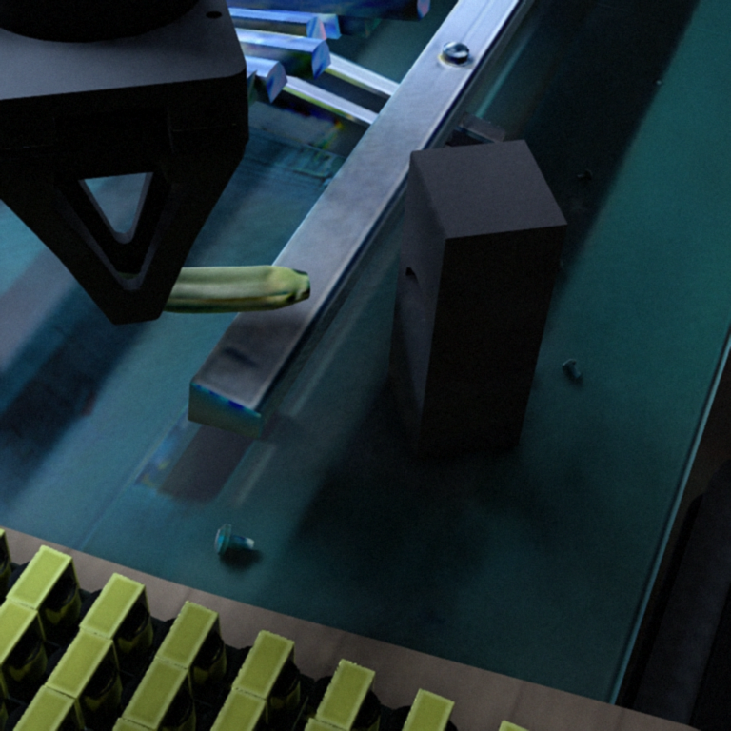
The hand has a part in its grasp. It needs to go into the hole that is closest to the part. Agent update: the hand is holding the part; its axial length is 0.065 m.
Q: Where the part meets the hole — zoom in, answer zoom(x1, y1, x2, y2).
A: zoom(130, 40, 500, 410)
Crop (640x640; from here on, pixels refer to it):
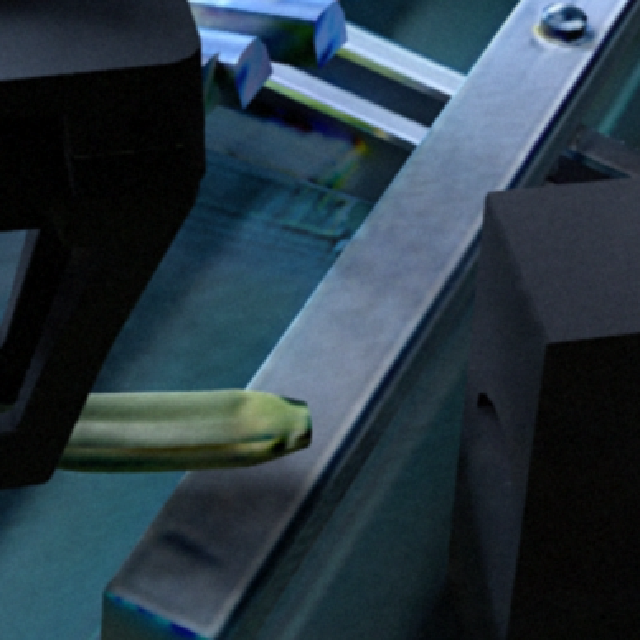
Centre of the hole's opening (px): (495,431)
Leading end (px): (309,419)
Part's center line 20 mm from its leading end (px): (200,424)
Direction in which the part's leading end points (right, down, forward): [0.97, -0.06, 0.24]
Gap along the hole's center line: 34.3 mm
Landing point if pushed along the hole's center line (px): (491,397)
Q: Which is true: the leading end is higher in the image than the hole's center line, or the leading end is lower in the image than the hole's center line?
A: Higher
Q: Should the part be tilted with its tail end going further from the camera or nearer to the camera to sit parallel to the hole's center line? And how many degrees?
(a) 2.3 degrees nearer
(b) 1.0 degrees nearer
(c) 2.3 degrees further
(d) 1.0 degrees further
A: c
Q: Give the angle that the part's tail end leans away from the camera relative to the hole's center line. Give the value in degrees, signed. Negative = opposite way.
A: -2.3
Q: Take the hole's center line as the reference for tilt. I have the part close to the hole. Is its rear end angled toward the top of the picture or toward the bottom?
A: Top
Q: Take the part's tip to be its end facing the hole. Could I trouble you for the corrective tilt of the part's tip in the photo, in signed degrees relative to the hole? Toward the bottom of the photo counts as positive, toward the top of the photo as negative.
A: -4.2°
